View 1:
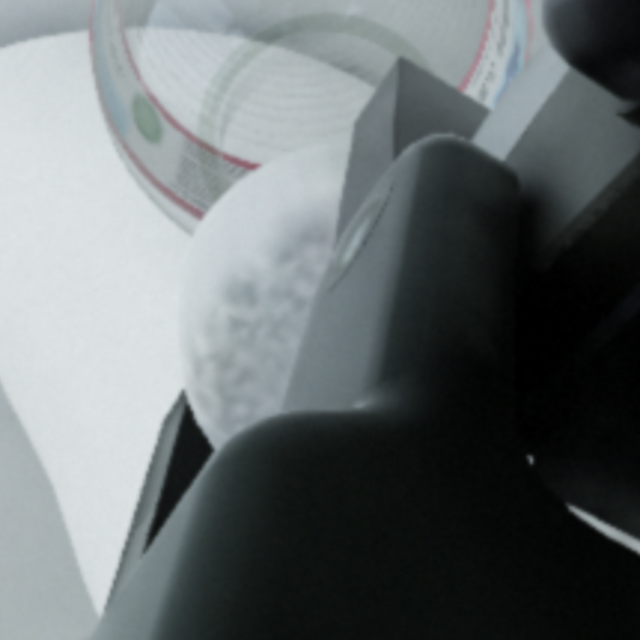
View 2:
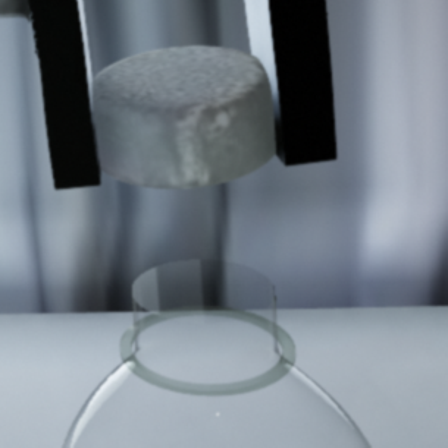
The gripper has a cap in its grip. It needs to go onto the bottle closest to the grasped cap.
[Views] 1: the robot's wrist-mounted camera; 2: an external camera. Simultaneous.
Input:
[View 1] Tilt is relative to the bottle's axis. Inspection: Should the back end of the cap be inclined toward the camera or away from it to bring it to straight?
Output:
The back end should be inclined 7° toward the camera.
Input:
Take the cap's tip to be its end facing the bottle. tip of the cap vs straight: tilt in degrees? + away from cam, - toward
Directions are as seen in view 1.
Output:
-7°
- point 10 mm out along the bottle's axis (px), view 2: [198, 233]
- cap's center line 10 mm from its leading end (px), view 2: [177, 87]
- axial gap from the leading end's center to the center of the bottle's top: 25.5 mm
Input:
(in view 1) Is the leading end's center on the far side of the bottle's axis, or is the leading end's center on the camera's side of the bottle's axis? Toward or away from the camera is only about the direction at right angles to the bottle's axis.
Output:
far side
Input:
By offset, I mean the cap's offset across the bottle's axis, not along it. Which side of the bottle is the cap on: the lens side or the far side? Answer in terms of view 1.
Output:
the far side
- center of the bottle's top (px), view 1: [329, 171]
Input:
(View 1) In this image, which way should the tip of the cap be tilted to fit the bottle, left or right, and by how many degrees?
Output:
Right, 4 degrees
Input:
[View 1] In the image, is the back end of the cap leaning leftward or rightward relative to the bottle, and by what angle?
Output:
Rightward, 4°
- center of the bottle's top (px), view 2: [201, 289]
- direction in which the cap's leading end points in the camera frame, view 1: [-0.17, -0.47, 0.87]
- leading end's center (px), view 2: [183, 146]
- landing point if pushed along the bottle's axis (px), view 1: [334, 189]
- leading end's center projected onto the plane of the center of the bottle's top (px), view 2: [193, 293]
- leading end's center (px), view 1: [349, 295]
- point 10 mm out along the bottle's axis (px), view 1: [334, 206]
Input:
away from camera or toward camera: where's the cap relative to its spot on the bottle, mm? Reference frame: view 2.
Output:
toward camera, 1.5 mm
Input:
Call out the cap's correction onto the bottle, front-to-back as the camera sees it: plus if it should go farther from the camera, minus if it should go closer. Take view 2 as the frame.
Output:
+1.5 mm
